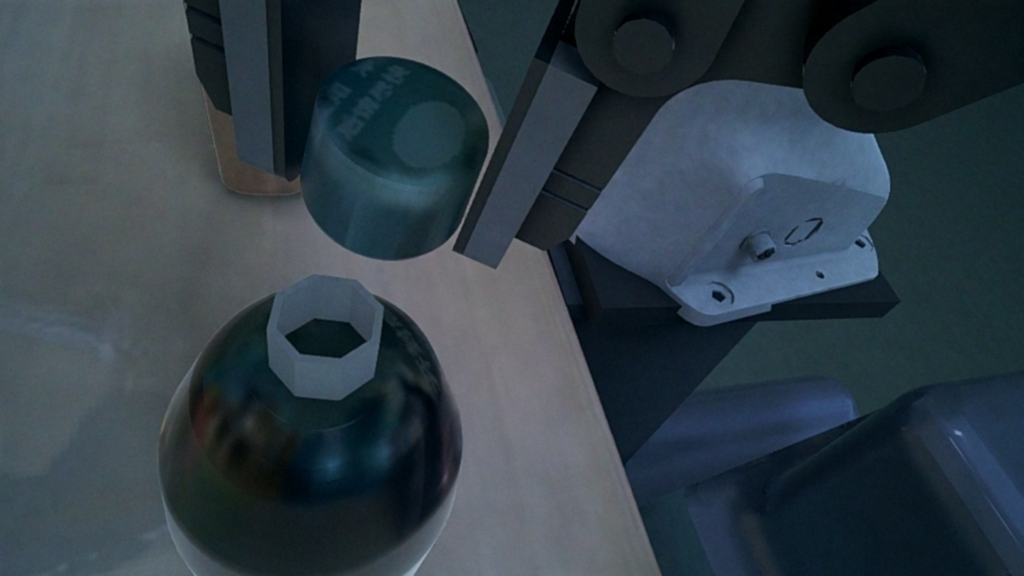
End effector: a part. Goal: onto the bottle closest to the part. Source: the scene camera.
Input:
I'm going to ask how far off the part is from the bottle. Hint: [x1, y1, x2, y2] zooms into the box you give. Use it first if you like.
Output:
[210, 80, 610, 480]
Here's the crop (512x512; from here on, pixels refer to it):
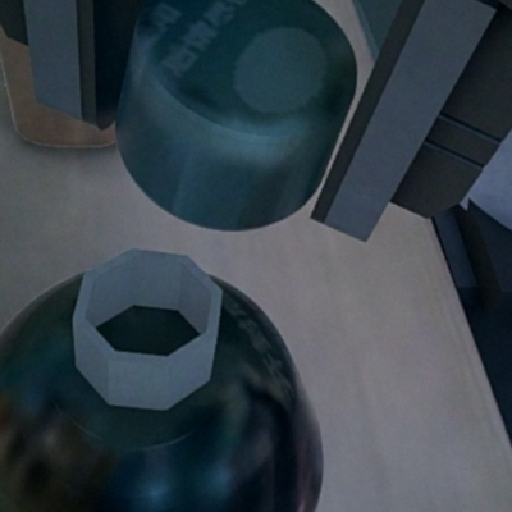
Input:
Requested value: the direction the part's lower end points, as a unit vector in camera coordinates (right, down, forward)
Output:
[-0.33, 0.55, 0.77]
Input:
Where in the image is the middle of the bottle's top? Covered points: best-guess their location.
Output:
(150, 304)
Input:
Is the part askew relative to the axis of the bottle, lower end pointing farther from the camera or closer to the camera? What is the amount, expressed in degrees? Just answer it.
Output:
3.6° farther
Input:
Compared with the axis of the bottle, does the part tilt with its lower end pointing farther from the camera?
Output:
yes
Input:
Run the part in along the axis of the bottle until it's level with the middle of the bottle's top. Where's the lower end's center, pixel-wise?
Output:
(204, 294)
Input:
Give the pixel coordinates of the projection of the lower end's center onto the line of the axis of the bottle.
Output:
(157, 155)
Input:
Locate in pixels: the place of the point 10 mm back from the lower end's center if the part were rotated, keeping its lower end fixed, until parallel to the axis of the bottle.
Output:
(233, 79)
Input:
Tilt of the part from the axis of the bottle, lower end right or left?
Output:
left
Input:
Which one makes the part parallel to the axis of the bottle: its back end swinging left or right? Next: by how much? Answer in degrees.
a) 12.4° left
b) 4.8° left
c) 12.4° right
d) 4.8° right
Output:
b
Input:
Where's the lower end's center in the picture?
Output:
(223, 148)
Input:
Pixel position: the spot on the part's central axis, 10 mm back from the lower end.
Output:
(241, 84)
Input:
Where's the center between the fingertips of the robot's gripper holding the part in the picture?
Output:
(248, 79)
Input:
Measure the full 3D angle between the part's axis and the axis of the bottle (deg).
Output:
6.0
